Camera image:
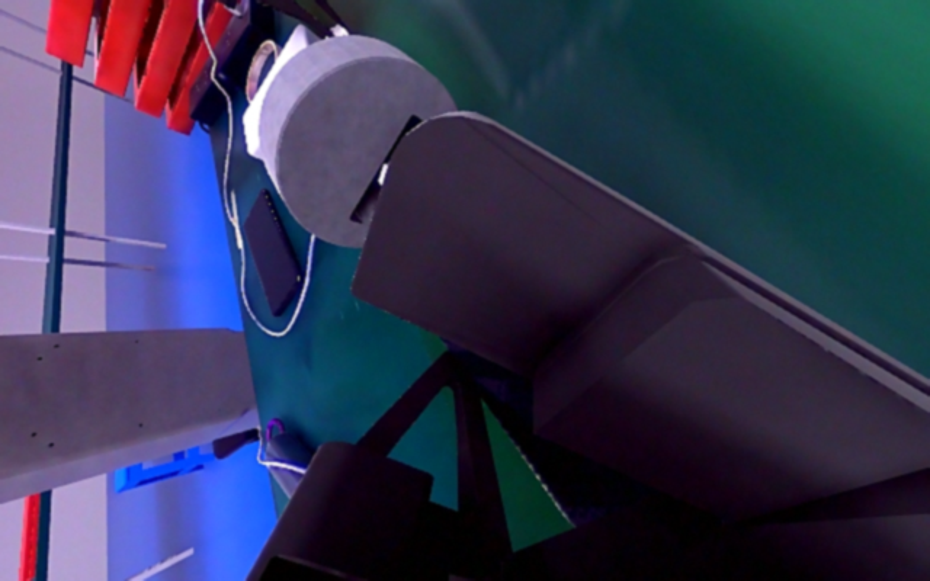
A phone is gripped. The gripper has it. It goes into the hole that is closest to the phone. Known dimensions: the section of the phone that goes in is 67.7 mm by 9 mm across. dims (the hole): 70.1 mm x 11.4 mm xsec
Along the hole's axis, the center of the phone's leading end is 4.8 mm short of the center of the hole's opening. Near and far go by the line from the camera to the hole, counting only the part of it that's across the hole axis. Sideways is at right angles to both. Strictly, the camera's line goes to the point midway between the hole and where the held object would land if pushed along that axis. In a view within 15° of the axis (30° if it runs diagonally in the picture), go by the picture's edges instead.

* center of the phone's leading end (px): (385, 173)
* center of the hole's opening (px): (385, 174)
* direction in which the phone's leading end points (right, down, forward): [-0.57, -0.70, 0.43]
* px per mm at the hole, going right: 1.7
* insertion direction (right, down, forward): [-0.57, -0.71, 0.42]
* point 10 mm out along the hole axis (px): (393, 183)
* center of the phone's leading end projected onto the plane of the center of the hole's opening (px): (381, 168)
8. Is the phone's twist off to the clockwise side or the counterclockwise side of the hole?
counterclockwise
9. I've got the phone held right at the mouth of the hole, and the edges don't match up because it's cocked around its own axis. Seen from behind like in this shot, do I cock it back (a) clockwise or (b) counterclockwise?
a
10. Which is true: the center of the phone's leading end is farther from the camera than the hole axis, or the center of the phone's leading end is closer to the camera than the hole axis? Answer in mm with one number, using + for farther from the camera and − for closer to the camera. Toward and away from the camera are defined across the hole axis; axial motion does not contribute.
-4.9
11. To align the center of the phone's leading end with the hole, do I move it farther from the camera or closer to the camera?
farther
